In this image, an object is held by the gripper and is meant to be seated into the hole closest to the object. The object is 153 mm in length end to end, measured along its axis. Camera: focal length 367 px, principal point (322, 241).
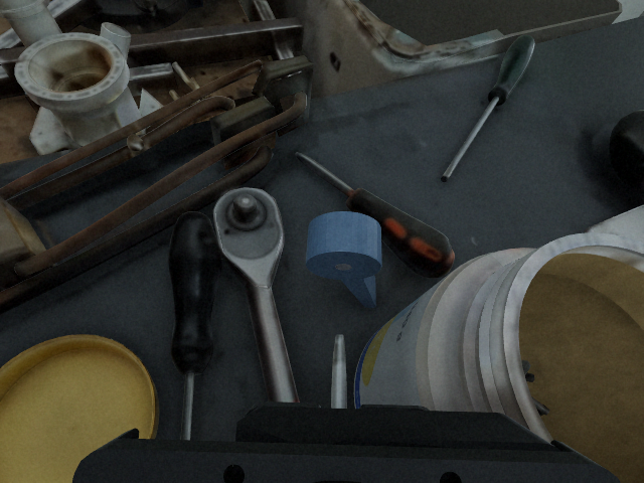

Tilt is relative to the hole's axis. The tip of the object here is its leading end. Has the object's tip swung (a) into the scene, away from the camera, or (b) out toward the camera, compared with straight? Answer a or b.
b

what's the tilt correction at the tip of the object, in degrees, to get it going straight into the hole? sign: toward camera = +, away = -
-9°

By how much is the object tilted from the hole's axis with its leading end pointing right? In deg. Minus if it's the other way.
-1

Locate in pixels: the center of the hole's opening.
(343, 267)

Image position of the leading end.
(339, 334)

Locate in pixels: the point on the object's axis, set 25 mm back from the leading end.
(339, 391)

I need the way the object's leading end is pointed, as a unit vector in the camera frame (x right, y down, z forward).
[0.03, -0.96, 0.29]

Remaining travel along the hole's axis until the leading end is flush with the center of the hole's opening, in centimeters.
3.46 cm

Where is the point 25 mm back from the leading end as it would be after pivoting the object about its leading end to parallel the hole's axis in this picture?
(337, 391)

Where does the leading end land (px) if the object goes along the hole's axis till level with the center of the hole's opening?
(341, 265)
